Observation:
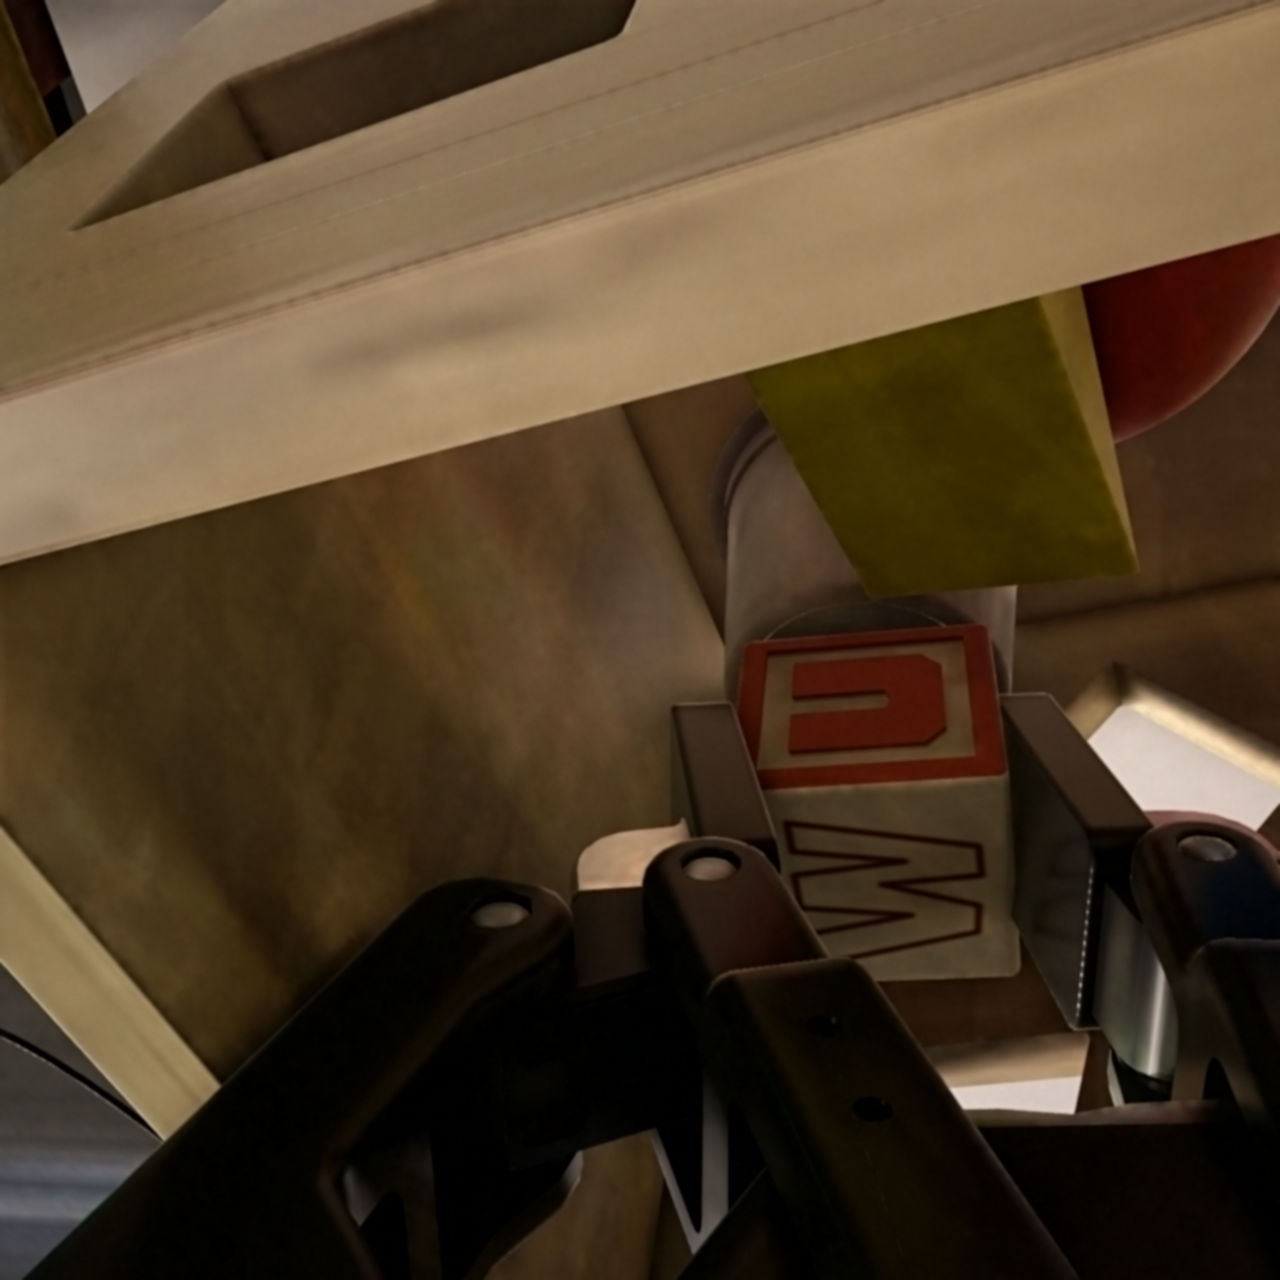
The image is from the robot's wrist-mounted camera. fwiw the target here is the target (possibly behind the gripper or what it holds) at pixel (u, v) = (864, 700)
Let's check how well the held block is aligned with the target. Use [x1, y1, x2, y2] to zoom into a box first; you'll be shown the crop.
[630, 350, 1280, 1000]
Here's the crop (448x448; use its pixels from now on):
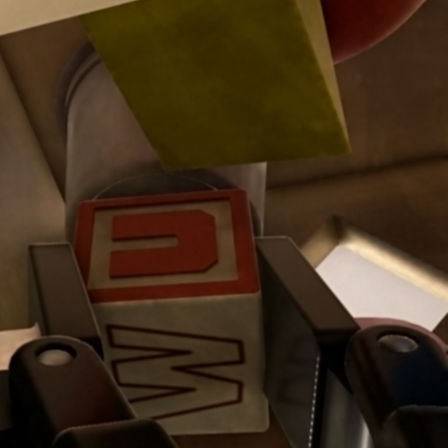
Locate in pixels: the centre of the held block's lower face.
[168, 260]
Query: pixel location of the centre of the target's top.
[161, 241]
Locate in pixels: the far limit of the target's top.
[158, 312]
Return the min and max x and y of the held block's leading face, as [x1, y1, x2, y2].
[77, 184, 255, 328]
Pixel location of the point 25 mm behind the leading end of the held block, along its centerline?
[170, 349]
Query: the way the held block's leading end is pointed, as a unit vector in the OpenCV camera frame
[0.12, -0.54, 0.83]
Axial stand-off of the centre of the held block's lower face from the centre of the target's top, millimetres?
6 mm
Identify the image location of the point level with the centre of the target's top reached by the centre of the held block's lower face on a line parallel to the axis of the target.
[169, 240]
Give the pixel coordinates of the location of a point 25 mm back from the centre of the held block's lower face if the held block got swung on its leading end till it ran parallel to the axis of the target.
[165, 360]
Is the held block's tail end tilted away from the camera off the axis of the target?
no
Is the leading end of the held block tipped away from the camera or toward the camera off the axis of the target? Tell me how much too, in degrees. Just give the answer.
away, 6°
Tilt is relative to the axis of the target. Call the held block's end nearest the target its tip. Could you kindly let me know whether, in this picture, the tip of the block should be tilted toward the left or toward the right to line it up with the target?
The tip should be tilted toward the right.
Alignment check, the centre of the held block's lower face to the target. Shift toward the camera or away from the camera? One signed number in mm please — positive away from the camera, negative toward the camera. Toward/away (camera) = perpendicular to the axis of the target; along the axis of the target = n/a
0
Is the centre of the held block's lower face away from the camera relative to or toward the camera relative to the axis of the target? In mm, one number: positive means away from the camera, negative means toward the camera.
0
